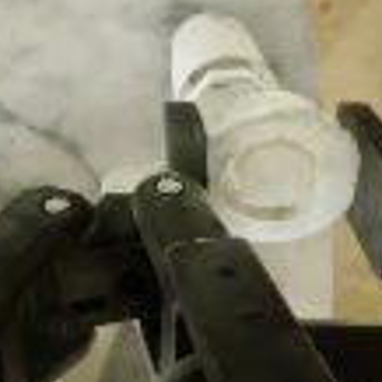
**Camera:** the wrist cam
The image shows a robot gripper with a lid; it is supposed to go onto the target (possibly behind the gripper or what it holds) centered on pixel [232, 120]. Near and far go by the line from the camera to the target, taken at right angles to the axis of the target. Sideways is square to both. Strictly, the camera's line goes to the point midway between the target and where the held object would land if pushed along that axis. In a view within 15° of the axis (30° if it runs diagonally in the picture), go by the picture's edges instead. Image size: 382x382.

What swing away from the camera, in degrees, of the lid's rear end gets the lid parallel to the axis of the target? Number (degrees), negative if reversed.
-18.4
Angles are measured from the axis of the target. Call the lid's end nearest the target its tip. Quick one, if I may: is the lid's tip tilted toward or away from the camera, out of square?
Toward
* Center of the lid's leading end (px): [267, 144]
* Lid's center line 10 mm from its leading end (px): [274, 174]
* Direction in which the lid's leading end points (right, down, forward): [0.01, -0.54, 0.84]
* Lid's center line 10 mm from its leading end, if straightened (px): [273, 160]
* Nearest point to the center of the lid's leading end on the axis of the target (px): [241, 150]
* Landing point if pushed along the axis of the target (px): [254, 114]
